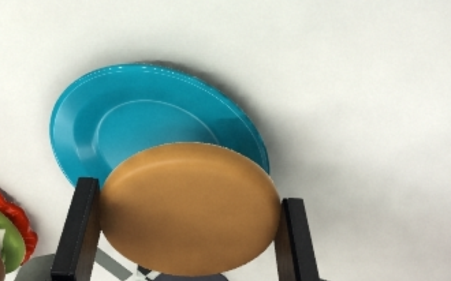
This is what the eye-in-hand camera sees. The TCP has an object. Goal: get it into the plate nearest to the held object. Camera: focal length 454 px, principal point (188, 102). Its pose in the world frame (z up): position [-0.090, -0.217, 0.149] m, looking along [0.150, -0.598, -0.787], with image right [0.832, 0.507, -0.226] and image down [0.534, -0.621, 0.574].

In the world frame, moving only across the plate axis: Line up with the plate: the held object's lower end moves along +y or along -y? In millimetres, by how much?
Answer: 20.8 mm -y

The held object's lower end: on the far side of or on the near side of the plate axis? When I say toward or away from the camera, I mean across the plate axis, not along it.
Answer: Near side

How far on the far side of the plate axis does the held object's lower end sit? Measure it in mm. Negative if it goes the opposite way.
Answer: -16.1

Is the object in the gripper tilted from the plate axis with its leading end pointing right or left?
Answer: Left

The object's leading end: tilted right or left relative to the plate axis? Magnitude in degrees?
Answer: 11 degrees left

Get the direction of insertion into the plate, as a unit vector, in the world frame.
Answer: [0.00, 0.00, -1.00]

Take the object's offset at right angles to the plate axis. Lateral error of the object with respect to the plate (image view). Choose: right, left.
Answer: Right

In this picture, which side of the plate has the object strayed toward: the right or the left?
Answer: It has strayed toward the right.

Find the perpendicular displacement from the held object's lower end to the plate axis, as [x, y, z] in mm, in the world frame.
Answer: [-14.0, -20.8, 0.0]
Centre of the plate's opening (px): (153, 163)
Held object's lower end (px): (189, 204)
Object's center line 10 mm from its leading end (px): (189, 226)
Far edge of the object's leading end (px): (169, 254)
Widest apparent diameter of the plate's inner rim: 206 px
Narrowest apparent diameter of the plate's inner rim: 143 px
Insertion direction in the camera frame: [0.23, -0.57, 0.79]
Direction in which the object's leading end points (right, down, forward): [0.02, -0.59, 0.81]
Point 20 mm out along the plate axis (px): (139, 196)
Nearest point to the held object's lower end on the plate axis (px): (133, 212)
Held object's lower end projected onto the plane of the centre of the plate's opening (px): (204, 153)
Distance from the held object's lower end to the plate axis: 25.1 mm
